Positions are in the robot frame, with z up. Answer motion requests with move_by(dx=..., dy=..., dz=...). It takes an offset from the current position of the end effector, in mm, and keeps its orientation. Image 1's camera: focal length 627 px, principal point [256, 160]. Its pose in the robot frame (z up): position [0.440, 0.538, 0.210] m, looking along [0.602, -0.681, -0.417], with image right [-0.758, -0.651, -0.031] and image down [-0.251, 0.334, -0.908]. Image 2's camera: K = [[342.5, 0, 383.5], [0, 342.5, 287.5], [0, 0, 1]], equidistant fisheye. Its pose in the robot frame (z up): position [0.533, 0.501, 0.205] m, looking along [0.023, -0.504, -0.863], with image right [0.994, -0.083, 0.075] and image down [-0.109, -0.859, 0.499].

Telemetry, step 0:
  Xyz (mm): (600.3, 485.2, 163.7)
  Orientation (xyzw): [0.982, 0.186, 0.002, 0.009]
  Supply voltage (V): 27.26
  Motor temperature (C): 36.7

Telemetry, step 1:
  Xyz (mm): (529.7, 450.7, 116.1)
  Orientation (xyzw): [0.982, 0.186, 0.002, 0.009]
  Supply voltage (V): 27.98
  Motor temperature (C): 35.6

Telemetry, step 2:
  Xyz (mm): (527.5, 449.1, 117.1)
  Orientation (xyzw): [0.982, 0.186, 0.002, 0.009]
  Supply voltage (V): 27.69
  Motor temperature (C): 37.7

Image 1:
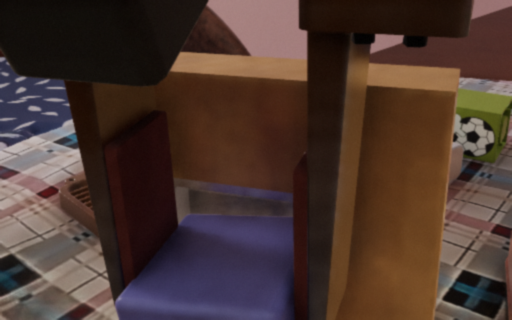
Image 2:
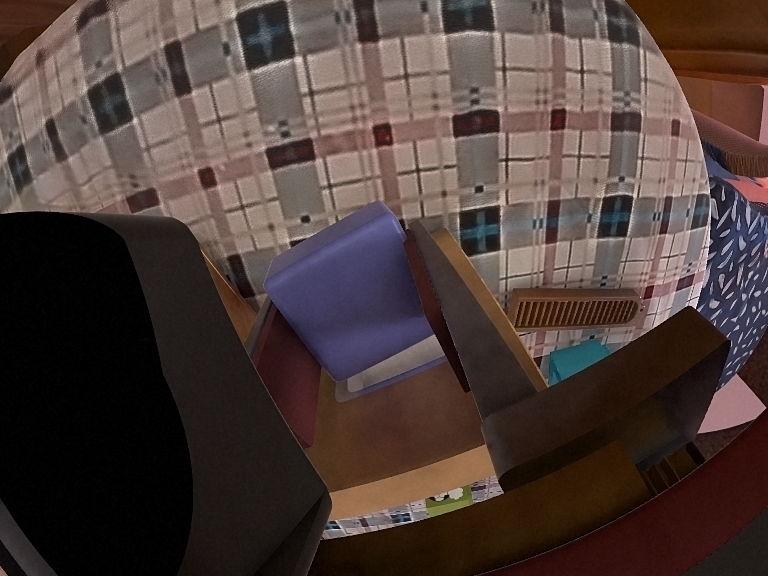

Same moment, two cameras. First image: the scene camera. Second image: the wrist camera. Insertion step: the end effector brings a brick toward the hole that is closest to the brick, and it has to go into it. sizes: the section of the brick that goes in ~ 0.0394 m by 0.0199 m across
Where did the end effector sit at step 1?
(529.7, 450.7, 116.1)
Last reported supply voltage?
27.69 V
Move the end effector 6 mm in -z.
move_by(dx=0.0, dy=0.0, dz=-6.0)
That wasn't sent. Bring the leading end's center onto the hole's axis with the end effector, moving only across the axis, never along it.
move_by(dx=4.8, dy=1.9, dz=-0.8)
